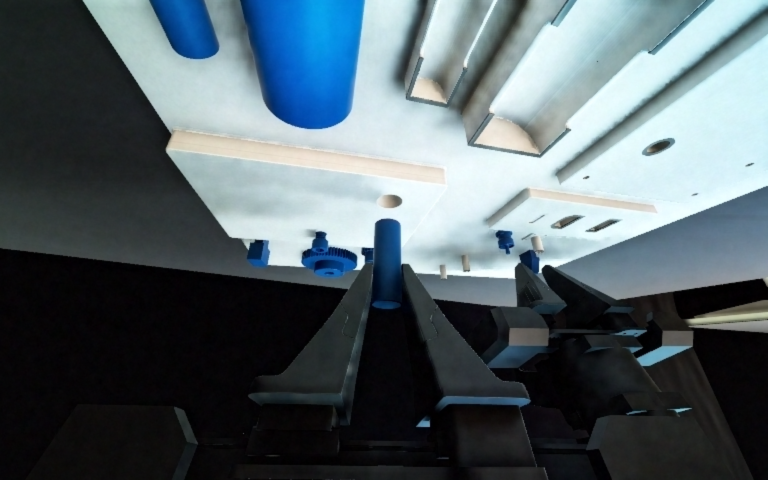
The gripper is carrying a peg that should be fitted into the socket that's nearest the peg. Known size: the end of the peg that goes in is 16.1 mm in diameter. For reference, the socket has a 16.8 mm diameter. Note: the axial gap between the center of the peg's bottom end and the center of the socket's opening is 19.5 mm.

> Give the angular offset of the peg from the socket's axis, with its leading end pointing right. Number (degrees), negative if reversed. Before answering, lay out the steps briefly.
Leading end at (387, 225)
30 mm back along its center line: (386, 270)
If it were straight, that would be at (388, 272)
The difference has a component of 1.7 px left
At about 1.78 px/mm, that's 1.7 / 1.78 = 1.0 mm
Its back end leans asin(1.0 / 30) = 2° that way, so its leading end points right
=> +2
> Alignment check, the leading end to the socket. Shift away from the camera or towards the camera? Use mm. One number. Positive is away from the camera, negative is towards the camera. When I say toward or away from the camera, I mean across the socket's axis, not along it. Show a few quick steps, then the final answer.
Leading end at (387, 225), socket at (389, 201)
Gap along the axis ≈ 19.5 mm
Pushed straight in, it lands at (387, 198)
Its miss has a component of 3.8 px towards the camera
Scale that way ≈ 0.84 px/mm
Offset = 3.8 / 0.84 = 4.5 mm
=> +4.5
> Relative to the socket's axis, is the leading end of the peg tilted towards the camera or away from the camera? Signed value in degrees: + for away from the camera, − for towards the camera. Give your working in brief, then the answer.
If it were straight, the peg would be seen about 63° from end-on
It's seen about 58° from end-on
Its back end leans 63 - 58 = 5° towards the camera, so its leading end points away from the camera
=> +5
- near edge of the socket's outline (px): (389, 194)
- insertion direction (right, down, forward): [-0.01, -0.91, 0.41]
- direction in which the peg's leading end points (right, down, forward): [0.02, -0.87, 0.49]
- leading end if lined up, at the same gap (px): (390, 228)
